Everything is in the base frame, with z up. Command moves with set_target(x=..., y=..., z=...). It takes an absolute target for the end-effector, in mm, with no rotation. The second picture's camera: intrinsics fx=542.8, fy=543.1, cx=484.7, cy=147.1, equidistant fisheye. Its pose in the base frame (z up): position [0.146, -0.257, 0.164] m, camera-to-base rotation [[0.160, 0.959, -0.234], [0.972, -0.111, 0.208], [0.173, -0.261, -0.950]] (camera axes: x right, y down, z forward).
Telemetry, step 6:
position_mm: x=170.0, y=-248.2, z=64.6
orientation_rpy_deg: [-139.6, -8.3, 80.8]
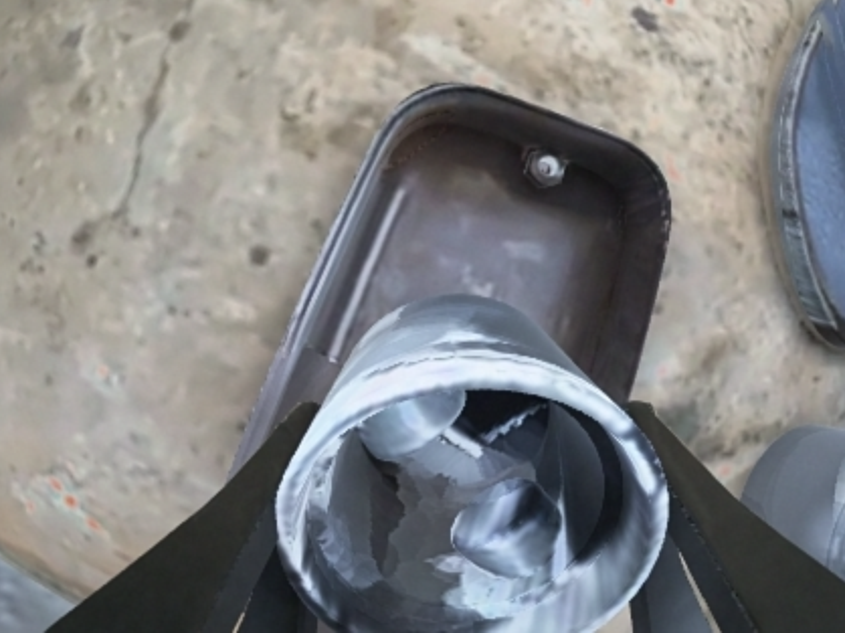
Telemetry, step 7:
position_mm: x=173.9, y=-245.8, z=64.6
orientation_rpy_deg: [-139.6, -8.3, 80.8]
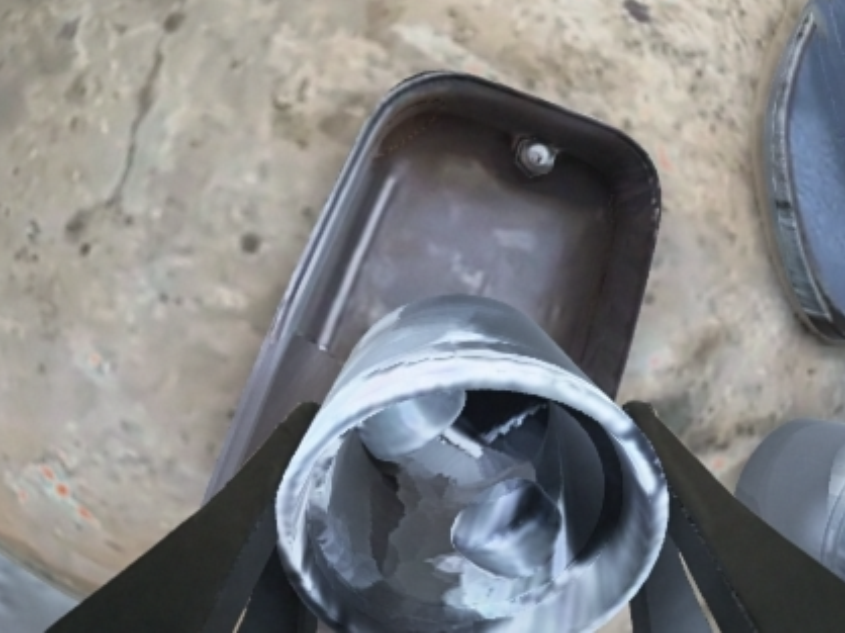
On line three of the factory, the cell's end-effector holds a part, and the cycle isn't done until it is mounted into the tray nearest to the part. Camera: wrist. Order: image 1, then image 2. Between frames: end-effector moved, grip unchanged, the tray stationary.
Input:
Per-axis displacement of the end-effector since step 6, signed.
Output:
x=3.9, y=2.4, z=0.0
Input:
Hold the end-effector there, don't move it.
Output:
set_target(x=173.9, y=-245.8, z=64.6)
